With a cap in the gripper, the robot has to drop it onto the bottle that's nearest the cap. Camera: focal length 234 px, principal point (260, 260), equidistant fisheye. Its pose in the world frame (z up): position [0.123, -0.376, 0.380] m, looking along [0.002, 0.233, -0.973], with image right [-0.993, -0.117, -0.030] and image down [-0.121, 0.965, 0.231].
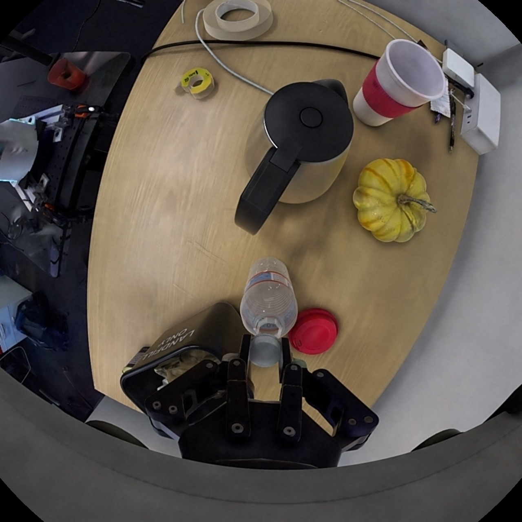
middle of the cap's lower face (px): (264, 346)
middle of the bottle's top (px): (269, 332)
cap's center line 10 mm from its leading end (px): (264, 353)
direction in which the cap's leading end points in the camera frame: [0.04, -0.25, 0.97]
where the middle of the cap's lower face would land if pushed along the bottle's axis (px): (265, 337)
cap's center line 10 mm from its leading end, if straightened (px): (264, 353)
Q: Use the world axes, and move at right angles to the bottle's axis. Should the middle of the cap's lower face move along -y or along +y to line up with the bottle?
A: -y
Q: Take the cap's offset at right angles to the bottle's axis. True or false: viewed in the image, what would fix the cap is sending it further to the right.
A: True
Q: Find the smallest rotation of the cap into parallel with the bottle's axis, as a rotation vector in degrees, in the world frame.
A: [1, -1, 0]
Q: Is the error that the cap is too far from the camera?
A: Yes
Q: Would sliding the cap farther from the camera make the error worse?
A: Yes
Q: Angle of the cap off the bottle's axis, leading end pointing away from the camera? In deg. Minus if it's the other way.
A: -1
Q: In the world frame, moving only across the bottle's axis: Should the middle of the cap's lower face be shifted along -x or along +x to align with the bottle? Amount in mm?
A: -x, 3 mm
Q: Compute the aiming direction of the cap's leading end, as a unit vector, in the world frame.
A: [-0.01, -0.02, -1.00]
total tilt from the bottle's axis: 1°
